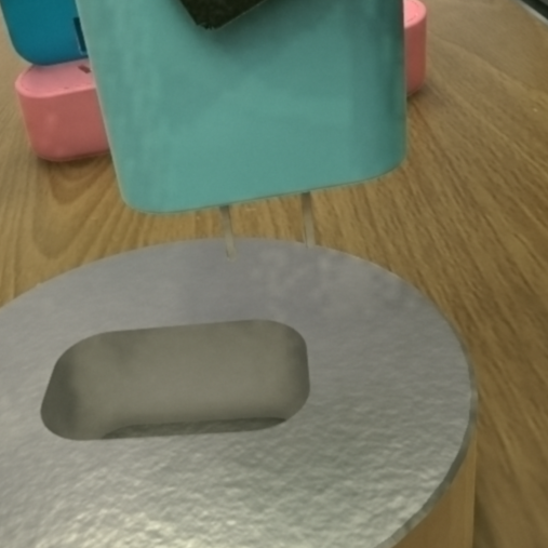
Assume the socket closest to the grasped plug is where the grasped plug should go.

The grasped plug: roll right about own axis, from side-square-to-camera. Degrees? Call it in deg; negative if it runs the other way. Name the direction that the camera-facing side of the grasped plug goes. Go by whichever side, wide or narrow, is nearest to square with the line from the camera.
3
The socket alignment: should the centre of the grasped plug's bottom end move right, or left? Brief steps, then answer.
Lower end at [269, 248], socket at [174, 375]
Gap along the axis ≈ 14.6 mm
Pushed straight in, it lands at [278, 320]
Its miss has a component of 111.9 px right
Scale that way ≈ 5.91 px/mm
Offset = 111.9 / 5.91 = 18.9 mm
Answer: Left
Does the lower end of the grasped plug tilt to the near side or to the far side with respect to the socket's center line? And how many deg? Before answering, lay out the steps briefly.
Lower end at [269, 248]
30 mm back along its center line: [246, 73]
If it were straight, that would be at [248, 72]
The difference has a component of 0.4 px to the near side
At about 2.21 px/mm, that's 0.4 / 2.21 = 0.2 mm
Its top leans asin(0.2 / 30) = 0° that way
Answer: 0°
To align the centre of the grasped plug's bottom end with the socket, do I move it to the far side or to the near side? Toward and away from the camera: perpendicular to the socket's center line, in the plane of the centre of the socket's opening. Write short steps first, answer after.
Lower end at [269, 248], socket at [174, 375]
Gap along the axis ≈ 14.6 mm
Pushed straight in, it lands at [278, 320]
Its miss has a component of 38.8 px to the far side
Scale that way ≈ 3.52 px/mm
Offset = 38.8 / 3.52 = 11.0 mm
Answer: Near side
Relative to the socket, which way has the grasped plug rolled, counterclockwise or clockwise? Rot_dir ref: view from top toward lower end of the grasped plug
Counterclockwise
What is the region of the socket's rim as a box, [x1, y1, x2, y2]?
[40, 319, 309, 440]
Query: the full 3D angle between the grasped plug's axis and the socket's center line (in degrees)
1°
